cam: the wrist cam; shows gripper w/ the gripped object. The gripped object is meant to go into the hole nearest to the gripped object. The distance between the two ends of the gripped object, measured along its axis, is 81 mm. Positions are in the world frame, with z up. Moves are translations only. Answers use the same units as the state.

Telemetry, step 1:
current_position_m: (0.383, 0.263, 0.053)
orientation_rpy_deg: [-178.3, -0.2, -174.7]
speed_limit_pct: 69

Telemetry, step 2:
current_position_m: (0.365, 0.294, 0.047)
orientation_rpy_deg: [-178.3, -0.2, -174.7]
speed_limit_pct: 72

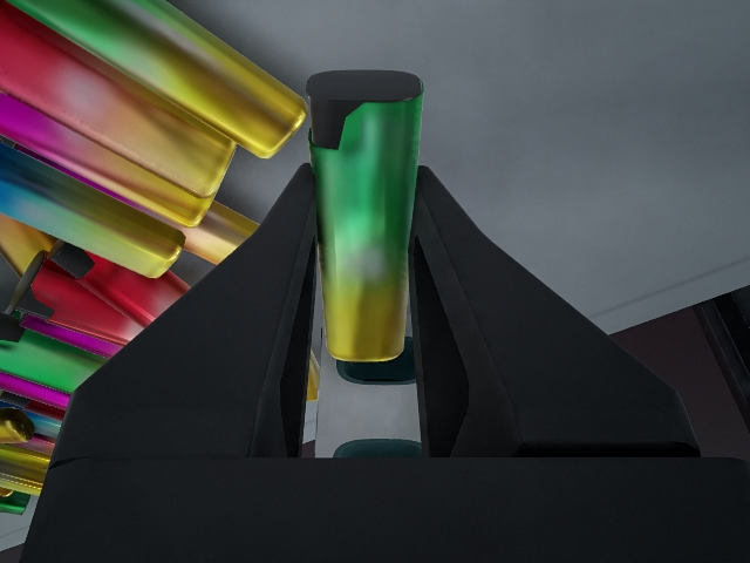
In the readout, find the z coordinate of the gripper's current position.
0.047 m
